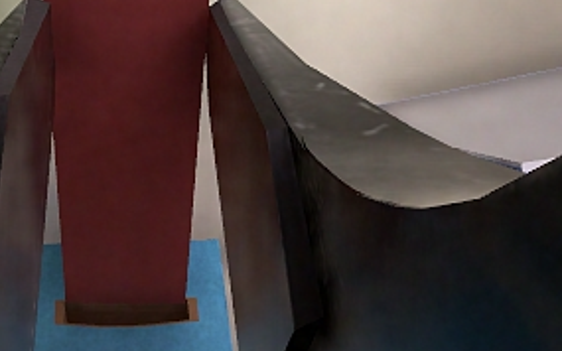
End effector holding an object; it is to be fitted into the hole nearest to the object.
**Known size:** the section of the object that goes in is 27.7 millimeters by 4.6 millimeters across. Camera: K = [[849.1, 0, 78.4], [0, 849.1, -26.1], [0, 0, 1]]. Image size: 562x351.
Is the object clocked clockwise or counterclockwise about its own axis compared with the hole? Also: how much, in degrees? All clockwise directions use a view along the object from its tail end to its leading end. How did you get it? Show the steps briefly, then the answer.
Across its leading end, its midline runs from (65,295) to (184,296)
Matched to the hole, that would run from (65,296) to (184,295)
So it's rolled about 1° clockwise
Answer: clockwise, 1 degree
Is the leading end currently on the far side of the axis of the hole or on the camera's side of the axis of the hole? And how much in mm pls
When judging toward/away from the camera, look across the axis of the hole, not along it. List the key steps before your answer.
Leading end at (125,295), hole at (126,312)
Gap along the axis ≈ 4.2 mm
Pushed straight in, it lands at (125,304)
Its miss has a component of 8.6 px away from the camera
Scale that way ≈ 4.18 px/mm
Offset = 8.6 / 4.18 = 2.1 mm
Answer: far side, 2.1 mm
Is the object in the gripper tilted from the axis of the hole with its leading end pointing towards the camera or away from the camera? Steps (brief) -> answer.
If it were straight, the object would be seen about 26° from end-on
It's seen about 33° from end-on
Its tail end leans 33 - 26 = 7° away from the camera, so its leading end points towards the camera
Answer: towards
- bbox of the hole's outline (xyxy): [63, 299, 188, 325]
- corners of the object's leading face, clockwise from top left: (66,287), (184,288), (185,304), (65,303)
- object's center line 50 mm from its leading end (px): (123,145)
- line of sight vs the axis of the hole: 25 degrees
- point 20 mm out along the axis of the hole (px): (123,270)
